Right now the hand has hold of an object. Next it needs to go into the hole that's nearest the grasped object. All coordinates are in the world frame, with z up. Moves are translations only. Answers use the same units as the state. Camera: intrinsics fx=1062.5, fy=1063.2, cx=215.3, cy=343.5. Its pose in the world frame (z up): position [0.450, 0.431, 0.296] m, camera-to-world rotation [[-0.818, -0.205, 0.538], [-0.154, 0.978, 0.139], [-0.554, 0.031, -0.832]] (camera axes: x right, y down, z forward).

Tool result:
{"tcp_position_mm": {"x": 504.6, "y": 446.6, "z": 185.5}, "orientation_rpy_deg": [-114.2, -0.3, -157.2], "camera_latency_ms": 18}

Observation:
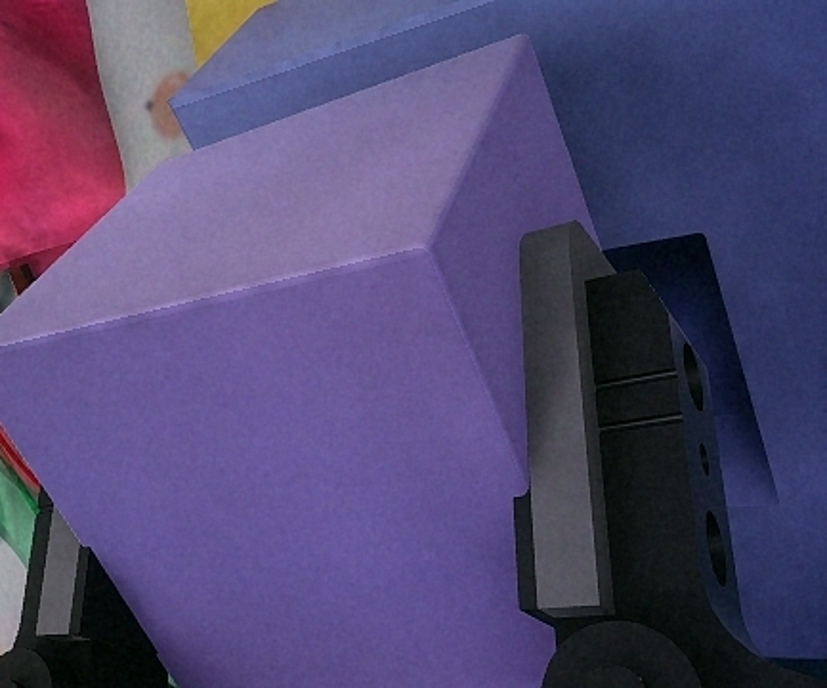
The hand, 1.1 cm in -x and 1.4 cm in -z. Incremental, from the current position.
{"x": -11.0, "y": 0.0, "z": -14.0}
